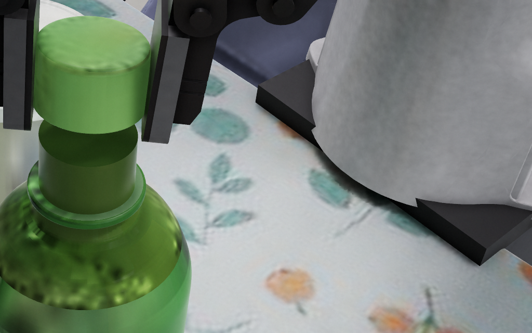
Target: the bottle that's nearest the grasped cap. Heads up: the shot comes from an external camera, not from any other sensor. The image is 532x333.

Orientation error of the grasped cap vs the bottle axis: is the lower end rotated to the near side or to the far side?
near side
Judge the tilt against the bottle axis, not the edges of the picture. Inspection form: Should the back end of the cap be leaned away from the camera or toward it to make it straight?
The back end should be leaned 6° toward the camera.
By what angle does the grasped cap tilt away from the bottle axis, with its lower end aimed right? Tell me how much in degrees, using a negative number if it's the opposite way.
-1
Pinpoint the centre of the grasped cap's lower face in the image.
[89, 102]
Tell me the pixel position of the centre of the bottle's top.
[88, 133]
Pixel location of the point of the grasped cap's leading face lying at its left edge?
[31, 98]
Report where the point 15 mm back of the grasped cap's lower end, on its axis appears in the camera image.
[93, 51]
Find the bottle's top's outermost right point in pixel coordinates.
[138, 135]
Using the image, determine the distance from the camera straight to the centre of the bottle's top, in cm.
28.3 cm
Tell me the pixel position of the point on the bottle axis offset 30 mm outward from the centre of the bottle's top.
[91, 40]
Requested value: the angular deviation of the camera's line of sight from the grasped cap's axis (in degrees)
57°
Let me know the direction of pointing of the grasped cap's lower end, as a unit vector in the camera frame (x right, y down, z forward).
[-0.15, 0.81, 0.57]
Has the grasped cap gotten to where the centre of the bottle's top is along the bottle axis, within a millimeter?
no
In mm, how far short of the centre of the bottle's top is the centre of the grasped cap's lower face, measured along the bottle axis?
11 mm
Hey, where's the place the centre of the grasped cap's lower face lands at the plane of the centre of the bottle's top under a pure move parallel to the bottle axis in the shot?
[88, 134]
